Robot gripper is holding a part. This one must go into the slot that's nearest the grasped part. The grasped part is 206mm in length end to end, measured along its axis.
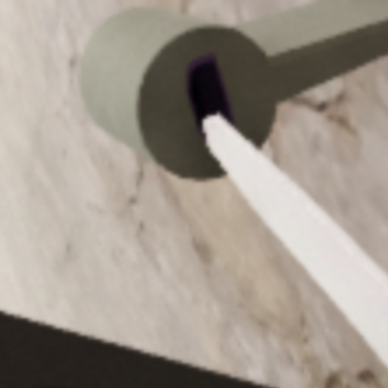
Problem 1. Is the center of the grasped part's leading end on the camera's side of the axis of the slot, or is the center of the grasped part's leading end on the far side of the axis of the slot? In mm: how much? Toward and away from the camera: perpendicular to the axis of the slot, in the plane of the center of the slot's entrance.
4.7 mm to the camera's side
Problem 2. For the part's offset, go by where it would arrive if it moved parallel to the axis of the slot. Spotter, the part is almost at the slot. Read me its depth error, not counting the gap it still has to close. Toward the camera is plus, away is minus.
+4.7 mm
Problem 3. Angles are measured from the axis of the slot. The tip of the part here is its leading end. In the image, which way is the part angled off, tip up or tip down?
Tip up
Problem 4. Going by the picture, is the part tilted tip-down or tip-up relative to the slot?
tip-up
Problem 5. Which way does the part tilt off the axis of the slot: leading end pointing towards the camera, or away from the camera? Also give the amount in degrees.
3° away
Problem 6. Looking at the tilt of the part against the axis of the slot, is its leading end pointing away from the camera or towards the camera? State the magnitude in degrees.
3° away
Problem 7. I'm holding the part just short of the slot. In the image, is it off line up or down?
down
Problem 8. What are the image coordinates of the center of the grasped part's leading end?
x=208, y=132
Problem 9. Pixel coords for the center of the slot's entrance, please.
x=210, y=105
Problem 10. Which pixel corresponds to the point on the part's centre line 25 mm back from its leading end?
x=249, y=178
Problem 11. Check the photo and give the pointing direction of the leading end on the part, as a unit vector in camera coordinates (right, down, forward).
[-0.43, -0.45, 0.78]
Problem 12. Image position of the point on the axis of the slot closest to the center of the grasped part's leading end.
x=236, y=116
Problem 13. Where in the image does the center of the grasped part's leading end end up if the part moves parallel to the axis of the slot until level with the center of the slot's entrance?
x=183, y=120
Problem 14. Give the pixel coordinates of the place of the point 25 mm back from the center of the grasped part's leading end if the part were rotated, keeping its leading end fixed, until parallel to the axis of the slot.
x=265, y=160
